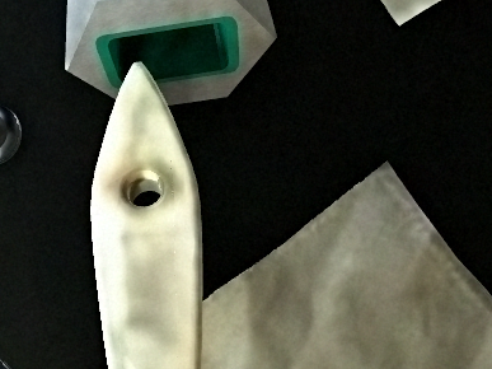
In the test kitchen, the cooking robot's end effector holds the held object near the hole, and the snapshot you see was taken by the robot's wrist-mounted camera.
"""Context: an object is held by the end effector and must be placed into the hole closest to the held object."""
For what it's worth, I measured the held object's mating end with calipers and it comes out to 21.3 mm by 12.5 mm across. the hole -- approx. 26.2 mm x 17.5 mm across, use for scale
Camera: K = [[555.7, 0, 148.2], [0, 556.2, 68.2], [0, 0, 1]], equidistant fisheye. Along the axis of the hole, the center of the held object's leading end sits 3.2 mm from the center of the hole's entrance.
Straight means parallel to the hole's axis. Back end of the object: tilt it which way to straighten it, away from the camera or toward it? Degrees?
Toward the camera, 5°
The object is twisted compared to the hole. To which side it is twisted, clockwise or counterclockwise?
Clockwise
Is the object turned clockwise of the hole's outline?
Yes.
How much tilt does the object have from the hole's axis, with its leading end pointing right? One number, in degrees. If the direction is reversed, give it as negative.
1
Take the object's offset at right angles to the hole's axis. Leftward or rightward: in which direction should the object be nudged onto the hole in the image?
Rightward
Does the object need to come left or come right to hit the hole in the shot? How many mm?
Right, 7 mm
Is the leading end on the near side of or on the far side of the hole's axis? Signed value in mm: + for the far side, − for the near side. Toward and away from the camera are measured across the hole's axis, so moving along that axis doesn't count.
1
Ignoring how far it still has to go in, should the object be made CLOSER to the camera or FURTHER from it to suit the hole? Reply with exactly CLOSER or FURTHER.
CLOSER
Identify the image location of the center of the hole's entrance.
(170, 55)
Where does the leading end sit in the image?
(140, 73)
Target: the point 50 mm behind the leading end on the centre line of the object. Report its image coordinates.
(153, 299)
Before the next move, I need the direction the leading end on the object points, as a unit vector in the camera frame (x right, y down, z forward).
[-0.06, -0.85, 0.52]
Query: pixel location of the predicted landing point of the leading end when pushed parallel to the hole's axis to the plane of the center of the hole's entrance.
(139, 62)
